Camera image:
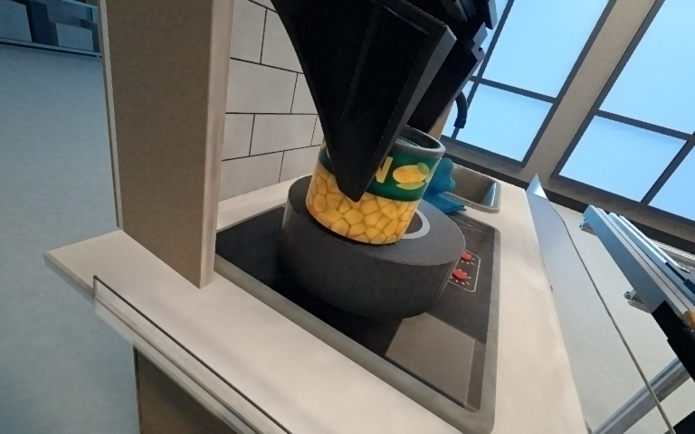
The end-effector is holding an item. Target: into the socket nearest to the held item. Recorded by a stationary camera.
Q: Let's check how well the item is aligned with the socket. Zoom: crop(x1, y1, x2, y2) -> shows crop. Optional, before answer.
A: crop(180, 60, 480, 360)
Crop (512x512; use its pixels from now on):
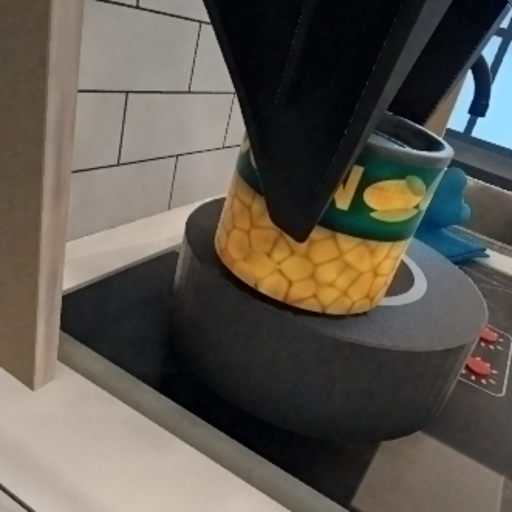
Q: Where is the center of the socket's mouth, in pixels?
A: (338,254)
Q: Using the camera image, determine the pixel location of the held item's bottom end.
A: (300,261)
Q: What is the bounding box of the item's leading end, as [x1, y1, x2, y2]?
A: [214, 219, 382, 315]
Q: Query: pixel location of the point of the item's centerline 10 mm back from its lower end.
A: (309,238)
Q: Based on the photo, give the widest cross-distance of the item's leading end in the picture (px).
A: 178 px
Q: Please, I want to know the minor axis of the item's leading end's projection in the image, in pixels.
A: 78 px
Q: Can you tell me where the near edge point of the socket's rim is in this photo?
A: (329,288)
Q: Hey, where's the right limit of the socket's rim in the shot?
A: (414,278)
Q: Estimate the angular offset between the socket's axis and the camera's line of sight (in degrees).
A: 67.6°
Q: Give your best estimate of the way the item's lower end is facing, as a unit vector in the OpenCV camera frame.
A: [-0.30, 0.84, 0.46]
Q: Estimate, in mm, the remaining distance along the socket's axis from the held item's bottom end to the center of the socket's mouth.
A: 3.6 mm
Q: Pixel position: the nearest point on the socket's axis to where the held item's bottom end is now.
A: (341,246)
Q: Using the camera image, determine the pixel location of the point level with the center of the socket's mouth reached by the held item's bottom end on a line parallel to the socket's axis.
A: (298,269)
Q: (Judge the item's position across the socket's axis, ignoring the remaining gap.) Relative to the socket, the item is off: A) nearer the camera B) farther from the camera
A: A
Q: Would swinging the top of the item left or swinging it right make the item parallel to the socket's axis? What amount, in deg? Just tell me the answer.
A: Left, 2.7°
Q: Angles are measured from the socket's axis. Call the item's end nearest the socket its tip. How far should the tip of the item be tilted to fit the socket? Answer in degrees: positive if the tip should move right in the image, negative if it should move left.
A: +2.7°
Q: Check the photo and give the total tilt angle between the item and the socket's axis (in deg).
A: 3.0°
